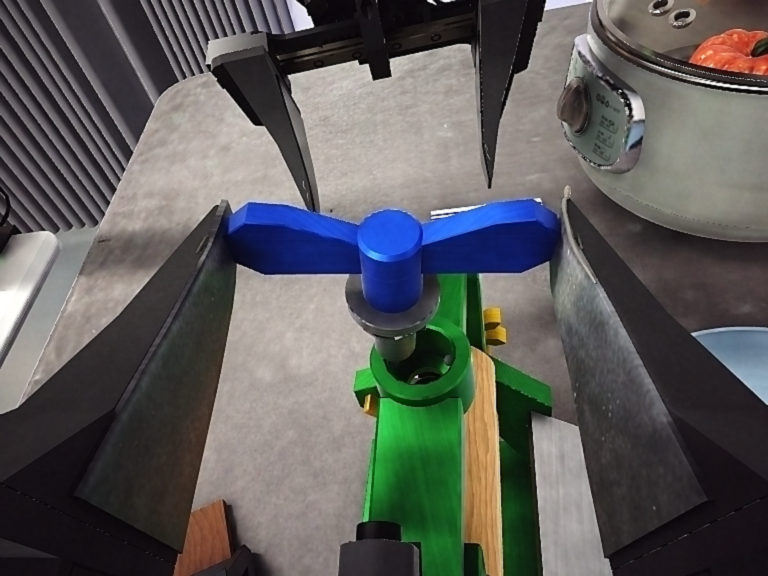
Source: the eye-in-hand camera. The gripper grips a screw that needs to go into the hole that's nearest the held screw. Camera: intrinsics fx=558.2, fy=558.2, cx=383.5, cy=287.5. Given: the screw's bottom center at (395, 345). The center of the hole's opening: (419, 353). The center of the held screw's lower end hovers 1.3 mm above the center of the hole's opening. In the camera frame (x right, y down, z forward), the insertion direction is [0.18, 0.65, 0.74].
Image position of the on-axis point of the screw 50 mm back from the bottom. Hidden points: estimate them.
(390, 238)
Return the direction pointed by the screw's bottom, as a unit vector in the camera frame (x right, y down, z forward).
[0.04, 0.56, 0.83]
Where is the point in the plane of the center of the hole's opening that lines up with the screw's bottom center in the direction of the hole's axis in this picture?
(395, 348)
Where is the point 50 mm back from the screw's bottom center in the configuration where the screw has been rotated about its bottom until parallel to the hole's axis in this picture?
(359, 220)
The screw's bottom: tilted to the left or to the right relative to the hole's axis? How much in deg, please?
left, 6.5°
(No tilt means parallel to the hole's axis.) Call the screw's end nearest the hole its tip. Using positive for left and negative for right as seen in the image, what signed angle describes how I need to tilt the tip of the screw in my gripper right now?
-6.5°
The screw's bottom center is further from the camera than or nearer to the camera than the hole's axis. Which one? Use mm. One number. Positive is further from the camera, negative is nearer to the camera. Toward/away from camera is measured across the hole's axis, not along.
4.0
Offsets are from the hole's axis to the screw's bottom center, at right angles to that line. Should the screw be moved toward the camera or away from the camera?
toward the camera
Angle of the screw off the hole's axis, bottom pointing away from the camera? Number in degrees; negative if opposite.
8.6
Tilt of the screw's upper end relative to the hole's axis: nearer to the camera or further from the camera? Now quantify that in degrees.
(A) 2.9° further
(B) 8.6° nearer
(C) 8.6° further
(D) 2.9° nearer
B
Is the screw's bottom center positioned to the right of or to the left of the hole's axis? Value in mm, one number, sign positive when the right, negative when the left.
-6.3
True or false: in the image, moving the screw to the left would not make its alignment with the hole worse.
False
